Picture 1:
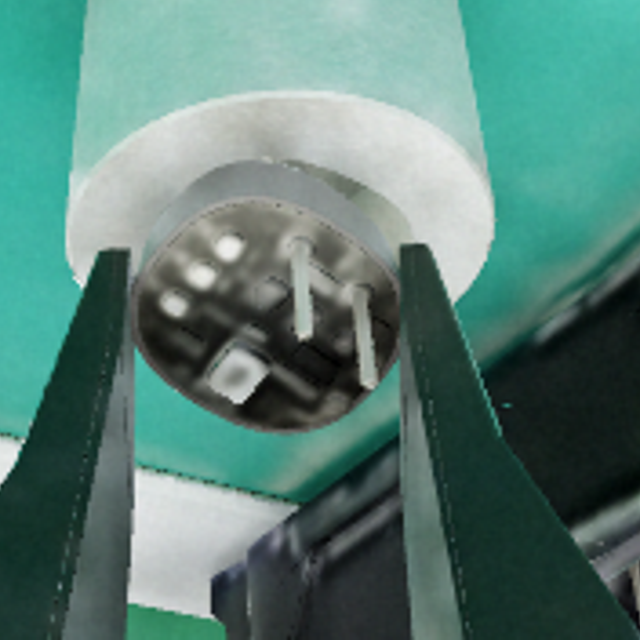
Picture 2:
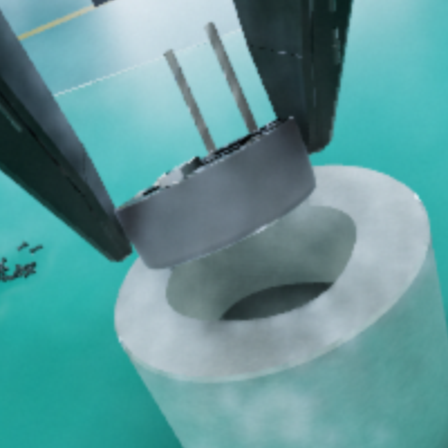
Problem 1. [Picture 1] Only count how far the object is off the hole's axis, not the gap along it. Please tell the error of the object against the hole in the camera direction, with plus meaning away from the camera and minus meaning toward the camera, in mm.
-3 mm
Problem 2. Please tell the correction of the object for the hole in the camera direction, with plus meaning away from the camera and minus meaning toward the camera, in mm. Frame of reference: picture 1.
+3 mm
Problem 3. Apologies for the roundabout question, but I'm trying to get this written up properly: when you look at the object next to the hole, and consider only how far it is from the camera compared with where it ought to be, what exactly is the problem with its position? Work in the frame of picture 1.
It's too close to the camera
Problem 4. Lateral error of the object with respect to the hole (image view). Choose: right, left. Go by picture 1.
Left
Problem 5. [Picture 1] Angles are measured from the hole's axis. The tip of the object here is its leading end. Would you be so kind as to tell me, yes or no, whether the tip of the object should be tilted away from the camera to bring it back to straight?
No
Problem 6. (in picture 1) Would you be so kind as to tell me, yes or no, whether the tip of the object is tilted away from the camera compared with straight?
Yes
